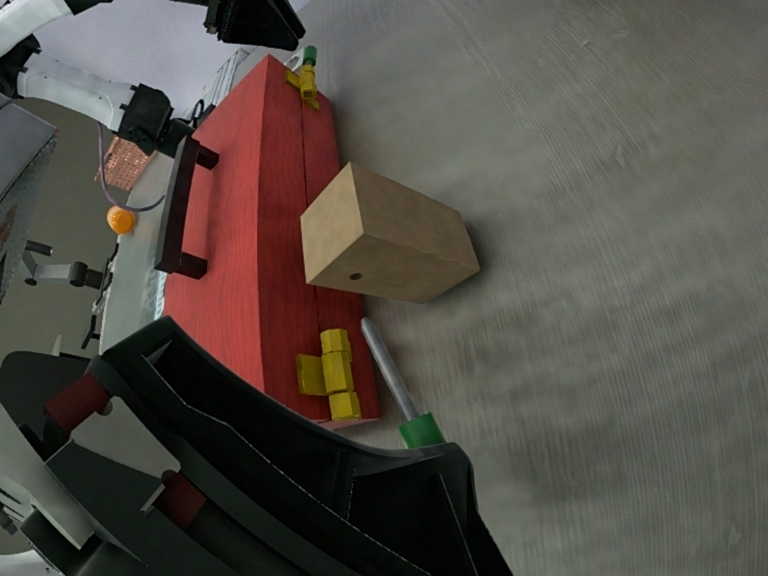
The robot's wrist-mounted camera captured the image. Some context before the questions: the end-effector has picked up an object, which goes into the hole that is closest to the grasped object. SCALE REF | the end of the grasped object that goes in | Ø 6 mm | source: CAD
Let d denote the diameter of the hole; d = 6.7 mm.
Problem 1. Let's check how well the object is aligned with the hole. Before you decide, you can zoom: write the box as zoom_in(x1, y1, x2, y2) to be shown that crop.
zoom_in(280, 220, 430, 370)
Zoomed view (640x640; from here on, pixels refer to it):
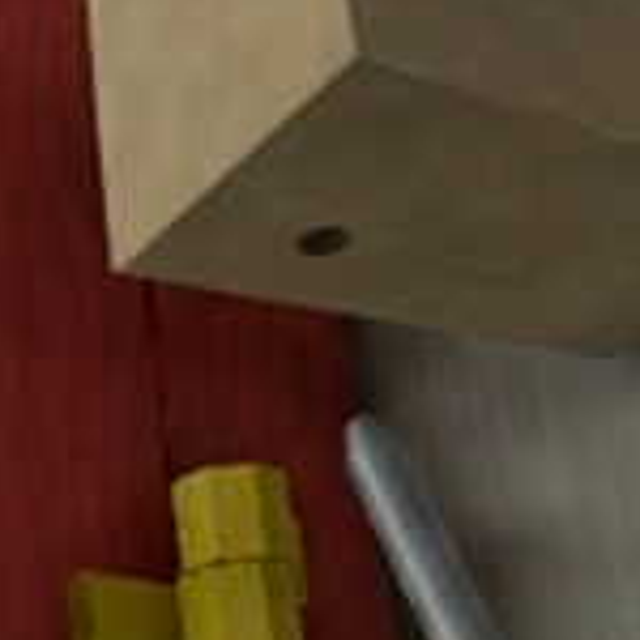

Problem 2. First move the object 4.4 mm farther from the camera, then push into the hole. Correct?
Not yet. Swing the object's back end 14° left, pivoting on its leading end. Then make that move, and push it straight in.
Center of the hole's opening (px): [325, 241]
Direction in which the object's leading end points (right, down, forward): [-0.42, -0.81, 0.41]
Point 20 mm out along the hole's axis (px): [354, 408]
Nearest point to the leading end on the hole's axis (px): [359, 436]
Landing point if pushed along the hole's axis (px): [322, 222]
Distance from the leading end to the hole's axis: 4.4 mm
